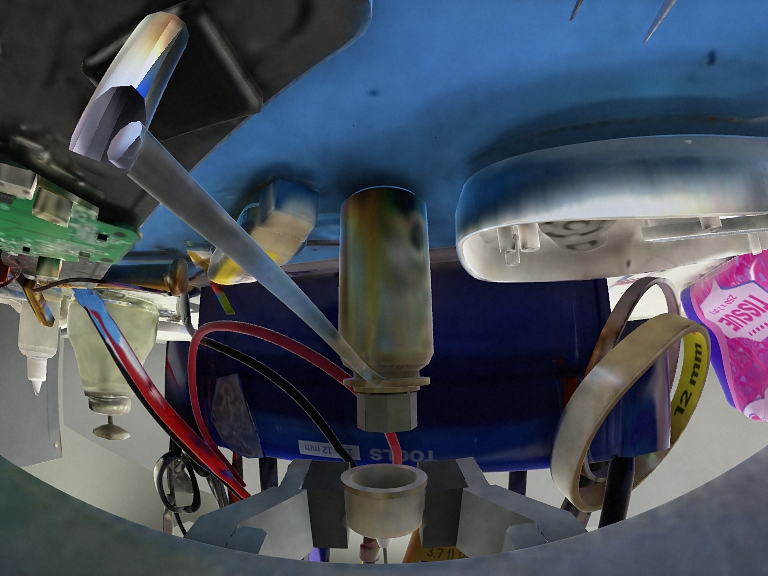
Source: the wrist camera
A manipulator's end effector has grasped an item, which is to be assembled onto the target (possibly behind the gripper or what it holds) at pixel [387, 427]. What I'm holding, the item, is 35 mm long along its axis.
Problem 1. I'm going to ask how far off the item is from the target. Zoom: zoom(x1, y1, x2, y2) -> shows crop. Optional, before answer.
zoom(270, 326, 520, 576)
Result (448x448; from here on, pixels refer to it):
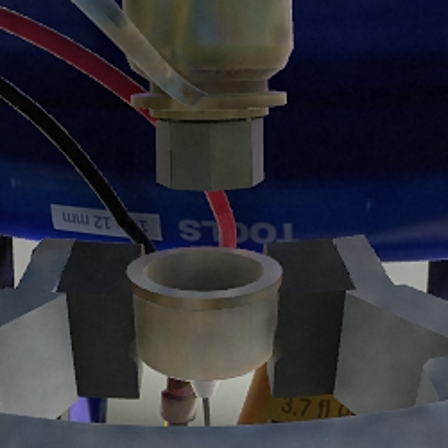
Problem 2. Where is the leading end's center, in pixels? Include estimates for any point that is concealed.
(204, 269)
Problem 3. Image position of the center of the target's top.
(210, 181)
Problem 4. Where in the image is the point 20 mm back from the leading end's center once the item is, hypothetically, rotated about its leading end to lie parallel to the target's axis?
(206, 400)
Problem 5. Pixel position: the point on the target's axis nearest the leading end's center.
(211, 262)
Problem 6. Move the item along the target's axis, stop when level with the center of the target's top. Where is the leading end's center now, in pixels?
(202, 185)
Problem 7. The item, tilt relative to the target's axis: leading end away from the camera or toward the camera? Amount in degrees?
Toward, 2°
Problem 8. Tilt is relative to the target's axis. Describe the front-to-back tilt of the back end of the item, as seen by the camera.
Leaning away from the camera
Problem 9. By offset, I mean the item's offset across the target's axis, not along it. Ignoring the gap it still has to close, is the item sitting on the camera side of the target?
Yes
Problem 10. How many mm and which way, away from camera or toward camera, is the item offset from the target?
3.0 mm toward the camera.
